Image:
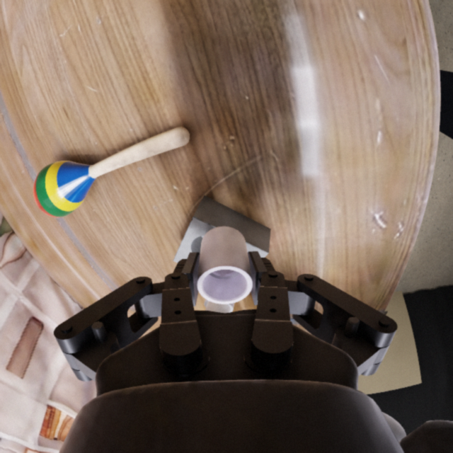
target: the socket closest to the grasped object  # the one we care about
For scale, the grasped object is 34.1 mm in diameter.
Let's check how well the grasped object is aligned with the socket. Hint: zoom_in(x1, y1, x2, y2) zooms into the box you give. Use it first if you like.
zoom_in(150, 100, 350, 300)
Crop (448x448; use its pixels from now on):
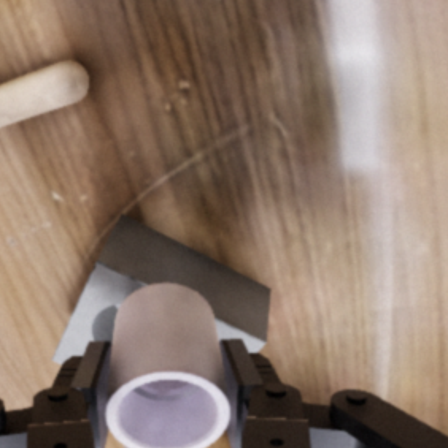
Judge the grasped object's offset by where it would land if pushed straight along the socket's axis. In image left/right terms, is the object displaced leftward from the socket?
No
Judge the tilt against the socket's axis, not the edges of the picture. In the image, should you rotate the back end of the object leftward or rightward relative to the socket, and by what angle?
Leftward, 10°
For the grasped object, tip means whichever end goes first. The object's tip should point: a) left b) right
b
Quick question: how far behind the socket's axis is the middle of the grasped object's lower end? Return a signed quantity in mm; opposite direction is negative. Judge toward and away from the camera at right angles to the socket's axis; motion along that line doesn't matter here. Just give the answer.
-29.4
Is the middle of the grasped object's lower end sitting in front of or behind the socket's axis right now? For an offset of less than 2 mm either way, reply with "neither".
In front
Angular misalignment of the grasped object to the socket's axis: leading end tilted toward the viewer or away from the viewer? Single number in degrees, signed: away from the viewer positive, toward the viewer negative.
13
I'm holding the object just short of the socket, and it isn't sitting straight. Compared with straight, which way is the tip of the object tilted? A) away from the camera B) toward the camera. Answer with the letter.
A
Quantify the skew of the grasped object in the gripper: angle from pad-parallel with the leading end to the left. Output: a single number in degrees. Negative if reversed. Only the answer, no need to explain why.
1
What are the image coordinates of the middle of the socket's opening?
(138,340)
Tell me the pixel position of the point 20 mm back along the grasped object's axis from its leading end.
(166,362)
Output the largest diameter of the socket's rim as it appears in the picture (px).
98
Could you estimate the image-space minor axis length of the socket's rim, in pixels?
64
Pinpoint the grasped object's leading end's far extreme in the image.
(153,362)
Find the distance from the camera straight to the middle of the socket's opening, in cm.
20.2 cm
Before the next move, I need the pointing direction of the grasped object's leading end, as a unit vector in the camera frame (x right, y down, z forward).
[-0.03, -0.51, 0.86]
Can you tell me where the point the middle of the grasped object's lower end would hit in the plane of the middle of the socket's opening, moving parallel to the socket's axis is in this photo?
(173,295)
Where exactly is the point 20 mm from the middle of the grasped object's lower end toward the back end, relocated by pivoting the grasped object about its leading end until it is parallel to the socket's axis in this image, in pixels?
(151,369)
